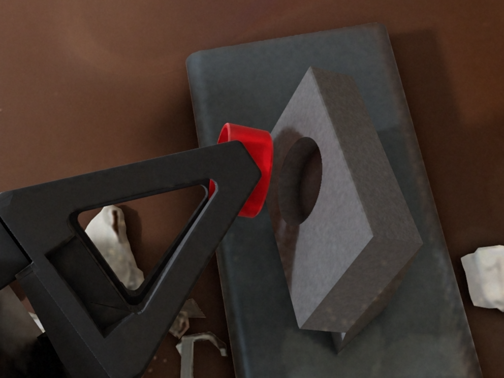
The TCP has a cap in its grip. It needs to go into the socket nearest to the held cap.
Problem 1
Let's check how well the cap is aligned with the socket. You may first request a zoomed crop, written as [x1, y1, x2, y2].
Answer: [190, 100, 370, 280]
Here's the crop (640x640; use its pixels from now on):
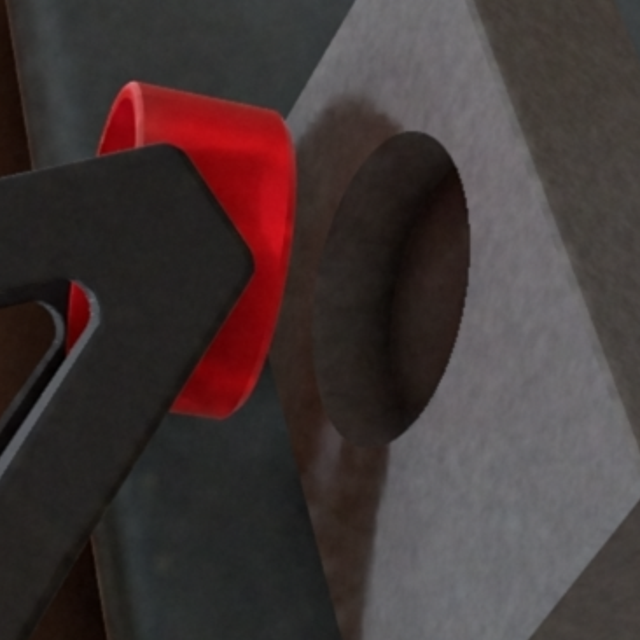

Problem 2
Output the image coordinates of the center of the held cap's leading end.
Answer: (255, 266)

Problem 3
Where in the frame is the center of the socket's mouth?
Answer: (387, 289)

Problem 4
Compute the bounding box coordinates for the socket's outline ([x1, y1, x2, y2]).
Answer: [312, 130, 469, 447]

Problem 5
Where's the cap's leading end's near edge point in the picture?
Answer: (289, 272)

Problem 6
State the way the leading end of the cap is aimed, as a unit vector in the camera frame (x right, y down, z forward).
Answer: [0.97, 0.16, 0.20]

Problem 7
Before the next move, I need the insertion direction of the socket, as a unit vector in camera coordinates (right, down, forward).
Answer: [0.90, 0.15, 0.41]

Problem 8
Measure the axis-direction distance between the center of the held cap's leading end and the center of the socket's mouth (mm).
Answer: 12.4

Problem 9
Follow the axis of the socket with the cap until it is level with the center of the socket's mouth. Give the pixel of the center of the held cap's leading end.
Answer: (365, 285)

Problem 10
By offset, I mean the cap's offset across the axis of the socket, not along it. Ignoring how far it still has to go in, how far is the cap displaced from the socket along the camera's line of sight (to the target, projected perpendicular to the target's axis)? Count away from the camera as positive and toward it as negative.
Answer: +4.6 mm

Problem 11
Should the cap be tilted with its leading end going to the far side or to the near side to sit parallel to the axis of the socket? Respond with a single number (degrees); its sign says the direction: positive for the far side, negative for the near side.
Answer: 13
